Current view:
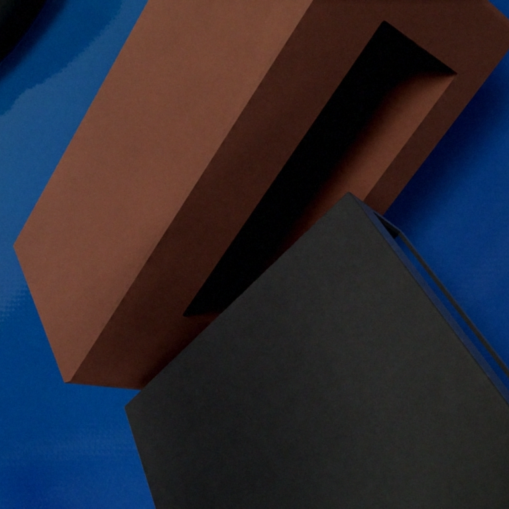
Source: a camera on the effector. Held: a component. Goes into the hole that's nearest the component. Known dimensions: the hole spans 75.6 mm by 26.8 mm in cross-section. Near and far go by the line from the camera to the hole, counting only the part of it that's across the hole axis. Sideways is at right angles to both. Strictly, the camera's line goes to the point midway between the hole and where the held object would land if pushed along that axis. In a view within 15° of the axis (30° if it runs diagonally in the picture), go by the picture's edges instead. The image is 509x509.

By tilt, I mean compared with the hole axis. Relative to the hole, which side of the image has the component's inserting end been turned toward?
Right

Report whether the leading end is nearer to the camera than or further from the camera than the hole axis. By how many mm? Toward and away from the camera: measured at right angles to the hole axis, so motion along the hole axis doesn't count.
8.7 mm further

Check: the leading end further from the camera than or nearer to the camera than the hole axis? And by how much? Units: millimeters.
8.7 mm further

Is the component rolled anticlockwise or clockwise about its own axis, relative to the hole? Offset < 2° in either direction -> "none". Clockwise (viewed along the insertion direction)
clockwise

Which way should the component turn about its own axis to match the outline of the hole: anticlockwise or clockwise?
anticlockwise
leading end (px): (259, 319)
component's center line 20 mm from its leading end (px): (296, 390)
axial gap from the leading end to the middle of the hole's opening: 10.1 mm
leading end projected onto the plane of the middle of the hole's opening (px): (239, 290)
